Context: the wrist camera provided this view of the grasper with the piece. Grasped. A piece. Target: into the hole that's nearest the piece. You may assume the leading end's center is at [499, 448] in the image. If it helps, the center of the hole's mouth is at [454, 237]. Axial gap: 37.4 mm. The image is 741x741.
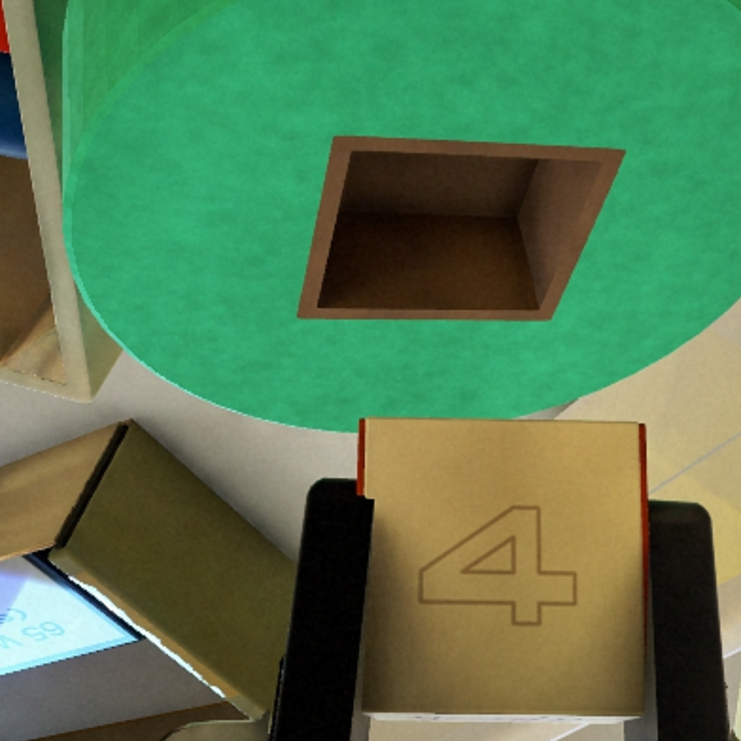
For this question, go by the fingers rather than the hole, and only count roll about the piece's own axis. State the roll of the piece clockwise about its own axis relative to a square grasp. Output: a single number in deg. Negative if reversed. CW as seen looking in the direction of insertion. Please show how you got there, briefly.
Across its leading end, its midline runs from [367, 445] to [630, 450]
Square in the fingers, that would run from [367, 444] to [630, 451]
So it's rolled about 1° counterclockwise
Final answer: -1
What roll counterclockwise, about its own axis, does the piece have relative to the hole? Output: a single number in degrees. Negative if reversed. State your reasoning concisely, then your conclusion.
Across its leading end, its midline runs from [367, 445] to [630, 450]
Matched to the hole, that would run from [369, 438] to [623, 457]
So it's rolled about 14° counterclockwise
Final answer: 14
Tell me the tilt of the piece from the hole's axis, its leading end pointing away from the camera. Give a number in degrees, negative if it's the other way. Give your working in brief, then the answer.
If it were straight, the piece would be seen about 60° from end-on
It's seen about 77° from end-on
Its rear end leans 77 - 60 = 17° farther from the camera, so its leading end points closer to the camera
Final answer: -17
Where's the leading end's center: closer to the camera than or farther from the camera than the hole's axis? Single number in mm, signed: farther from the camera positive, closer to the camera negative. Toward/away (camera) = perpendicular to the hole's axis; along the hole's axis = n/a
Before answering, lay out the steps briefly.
Leading end at [499, 448], hole at [454, 237]
Gap along the axis ≈ 37.4 mm
Pushed straight in, it lands at [449, 197]
Its miss has a component of 40.7 px closer to the camera
Scale that way ≈ 5.03 px/mm
Offset = 40.7 / 5.03 = 8.1 mm
Final answer: -8.1
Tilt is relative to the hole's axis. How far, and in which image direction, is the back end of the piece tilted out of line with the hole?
12° to the left
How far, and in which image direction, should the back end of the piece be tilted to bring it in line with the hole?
12° to the right
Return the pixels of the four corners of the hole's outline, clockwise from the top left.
[350, 149], [603, 161], [540, 311], [316, 308]
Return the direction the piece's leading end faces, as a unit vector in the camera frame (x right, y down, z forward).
[0.01, -0.97, 0.25]
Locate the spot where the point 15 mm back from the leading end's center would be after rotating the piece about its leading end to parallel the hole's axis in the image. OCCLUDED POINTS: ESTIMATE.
[523, 567]
